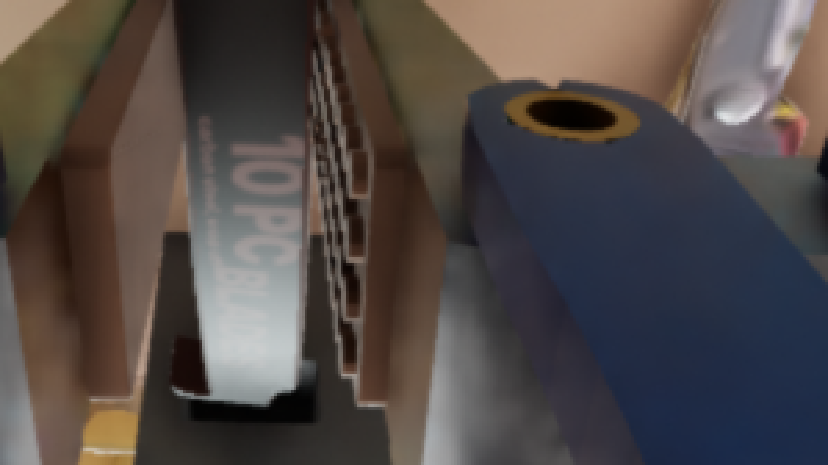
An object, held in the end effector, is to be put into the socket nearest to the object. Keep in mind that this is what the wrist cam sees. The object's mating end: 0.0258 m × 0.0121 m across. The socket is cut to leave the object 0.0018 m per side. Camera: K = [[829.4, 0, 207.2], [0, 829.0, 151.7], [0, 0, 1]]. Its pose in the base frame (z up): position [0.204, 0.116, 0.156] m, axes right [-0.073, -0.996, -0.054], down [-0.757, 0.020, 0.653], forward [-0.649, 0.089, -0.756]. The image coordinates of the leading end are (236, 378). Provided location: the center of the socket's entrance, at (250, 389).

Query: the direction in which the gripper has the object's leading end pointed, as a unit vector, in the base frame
[-0.98, 0.04, -0.18]

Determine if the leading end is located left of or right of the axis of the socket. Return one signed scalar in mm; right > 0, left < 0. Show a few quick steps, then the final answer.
Leading end at (236, 378), socket at (250, 389)
Gap along the axis ≈ 3.9 mm
Pushed straight in, it lands at (237, 389)
Its miss has a component of 13.4 px left
Scale that way ≈ 4.7 px/mm
Offset = 13.4 / 4.7 = 2.9 mm
Answer: -2.9

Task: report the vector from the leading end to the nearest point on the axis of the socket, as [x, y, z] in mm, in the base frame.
[-0.1, -2.9, 0.1]

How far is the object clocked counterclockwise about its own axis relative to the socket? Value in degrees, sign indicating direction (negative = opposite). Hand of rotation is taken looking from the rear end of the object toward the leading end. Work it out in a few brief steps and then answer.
Across its leading end, its midline runs from (200, 376) to (273, 380)
Matched to the socket, that would run from (200, 377) to (273, 379)
So it's rolled about 2° clockwise
Answer: -2

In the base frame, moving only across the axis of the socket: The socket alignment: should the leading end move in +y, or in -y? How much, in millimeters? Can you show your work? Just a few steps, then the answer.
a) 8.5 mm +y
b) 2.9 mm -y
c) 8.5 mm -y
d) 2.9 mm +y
Move right ≈ 2.9 mm, along [-0.03, -1.00, -0.04]
Move away from the camera ≈ -0.2 mm, along [0.00, 0.04, -1.00]
y: 2.9 × -1.0 + -0.2 × 0.04 = -2.9 mm
Answer: b

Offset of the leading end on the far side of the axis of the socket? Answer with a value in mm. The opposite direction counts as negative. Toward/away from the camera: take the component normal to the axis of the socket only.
0.2

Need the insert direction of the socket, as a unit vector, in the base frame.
[-1.00, 0.03, 0.00]

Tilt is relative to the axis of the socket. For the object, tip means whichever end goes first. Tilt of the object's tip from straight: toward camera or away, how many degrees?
Away, 10°

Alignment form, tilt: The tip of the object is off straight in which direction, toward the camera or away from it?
The tip is off straight by 10° away from the camera.

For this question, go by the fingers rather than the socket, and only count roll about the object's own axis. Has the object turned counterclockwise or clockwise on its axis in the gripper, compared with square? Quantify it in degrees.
3° clockwise
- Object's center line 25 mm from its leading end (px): (234, 323)
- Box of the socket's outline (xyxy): [178, 356, 321, 425]
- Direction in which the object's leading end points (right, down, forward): [0.04, 0.63, 0.78]
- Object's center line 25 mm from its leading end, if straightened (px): (234, 302)
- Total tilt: 11°
